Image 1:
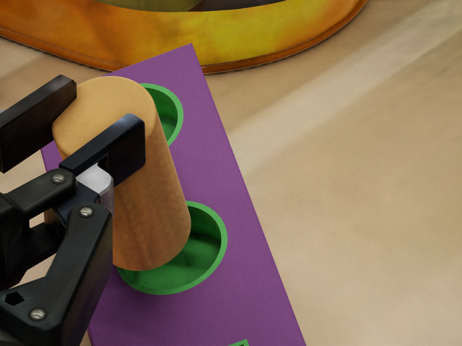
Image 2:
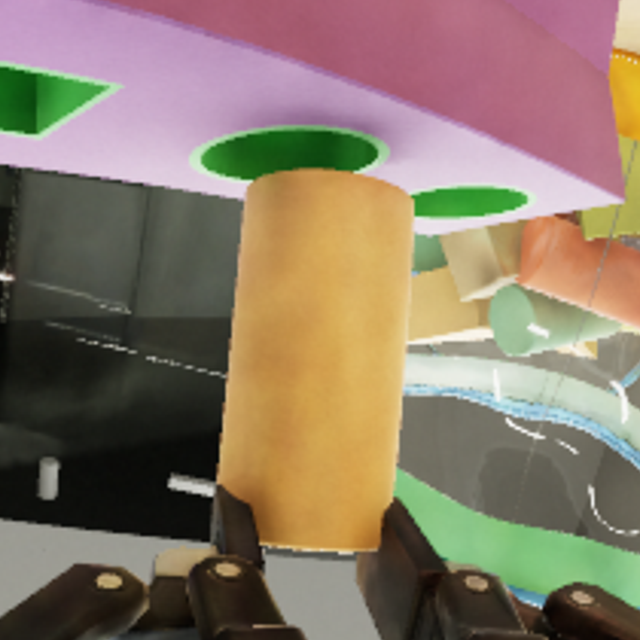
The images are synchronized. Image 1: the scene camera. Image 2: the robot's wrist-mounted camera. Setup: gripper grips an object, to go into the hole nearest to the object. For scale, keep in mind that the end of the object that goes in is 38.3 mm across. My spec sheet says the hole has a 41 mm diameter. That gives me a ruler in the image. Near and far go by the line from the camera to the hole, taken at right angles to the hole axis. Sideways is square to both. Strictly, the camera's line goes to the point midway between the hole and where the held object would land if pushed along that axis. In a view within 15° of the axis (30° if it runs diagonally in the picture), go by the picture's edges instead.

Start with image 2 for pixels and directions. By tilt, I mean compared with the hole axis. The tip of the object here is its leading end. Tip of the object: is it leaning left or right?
Right.
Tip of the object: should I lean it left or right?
Left.
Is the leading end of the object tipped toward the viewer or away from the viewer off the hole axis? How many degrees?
3° away
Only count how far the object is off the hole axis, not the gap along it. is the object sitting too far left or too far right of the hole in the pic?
too far right
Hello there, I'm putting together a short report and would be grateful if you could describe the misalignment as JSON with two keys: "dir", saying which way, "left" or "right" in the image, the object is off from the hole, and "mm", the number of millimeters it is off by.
{"dir": "right", "mm": 8.6}
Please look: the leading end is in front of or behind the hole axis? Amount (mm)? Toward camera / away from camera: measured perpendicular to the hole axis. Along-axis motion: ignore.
1.7 mm in front
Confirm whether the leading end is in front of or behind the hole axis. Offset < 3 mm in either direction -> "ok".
ok
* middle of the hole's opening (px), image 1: (170, 246)
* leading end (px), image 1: (143, 229)
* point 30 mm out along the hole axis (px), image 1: (150, 199)
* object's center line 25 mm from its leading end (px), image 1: (130, 194)
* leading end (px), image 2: (330, 196)
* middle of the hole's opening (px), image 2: (289, 158)
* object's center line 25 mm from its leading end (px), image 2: (323, 305)
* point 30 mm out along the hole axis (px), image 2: (296, 287)
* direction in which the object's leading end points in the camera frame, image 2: [0.09, -1.00, 0.03]
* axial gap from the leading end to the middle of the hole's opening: 9.8 mm
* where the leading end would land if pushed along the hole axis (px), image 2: (327, 154)
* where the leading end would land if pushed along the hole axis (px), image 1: (150, 244)
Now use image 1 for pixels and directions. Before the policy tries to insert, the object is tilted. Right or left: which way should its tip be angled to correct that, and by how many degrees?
Right, 2 degrees
